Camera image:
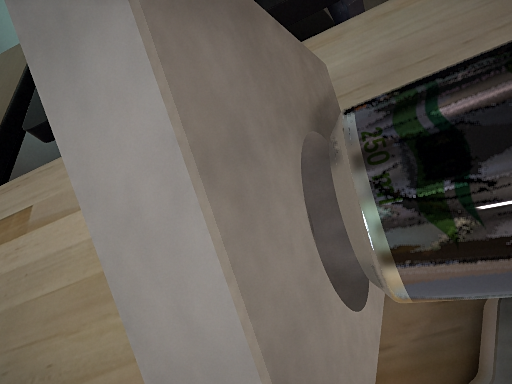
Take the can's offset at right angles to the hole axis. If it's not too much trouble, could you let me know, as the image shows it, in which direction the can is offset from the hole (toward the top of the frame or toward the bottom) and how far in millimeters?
Toward the top of the frame, 2.0 mm
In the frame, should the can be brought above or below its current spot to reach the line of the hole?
Below
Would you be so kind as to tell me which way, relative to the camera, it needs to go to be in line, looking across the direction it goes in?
Away from the camera
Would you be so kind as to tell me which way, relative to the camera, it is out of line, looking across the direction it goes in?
Toward the camera
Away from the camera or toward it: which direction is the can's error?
Toward the camera.
